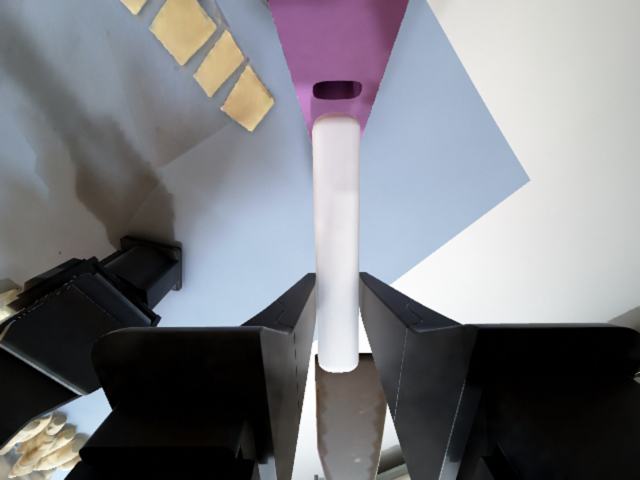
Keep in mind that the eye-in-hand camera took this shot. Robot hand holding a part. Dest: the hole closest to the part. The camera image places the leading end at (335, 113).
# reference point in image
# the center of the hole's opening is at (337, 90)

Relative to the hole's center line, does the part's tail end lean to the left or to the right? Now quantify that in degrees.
0°

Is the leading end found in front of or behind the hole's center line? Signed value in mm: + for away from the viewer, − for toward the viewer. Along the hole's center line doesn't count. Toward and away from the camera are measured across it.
-4

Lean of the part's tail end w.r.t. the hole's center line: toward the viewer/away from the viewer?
away

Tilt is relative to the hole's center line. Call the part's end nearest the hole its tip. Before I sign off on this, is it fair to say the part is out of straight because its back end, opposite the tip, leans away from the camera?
Yes

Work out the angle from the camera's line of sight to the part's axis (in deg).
70

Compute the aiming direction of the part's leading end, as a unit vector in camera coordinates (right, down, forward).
[-0.02, -0.99, -0.16]

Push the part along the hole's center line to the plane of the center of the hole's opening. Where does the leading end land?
(335, 85)

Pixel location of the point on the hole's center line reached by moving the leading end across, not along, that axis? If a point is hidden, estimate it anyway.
(337, 117)
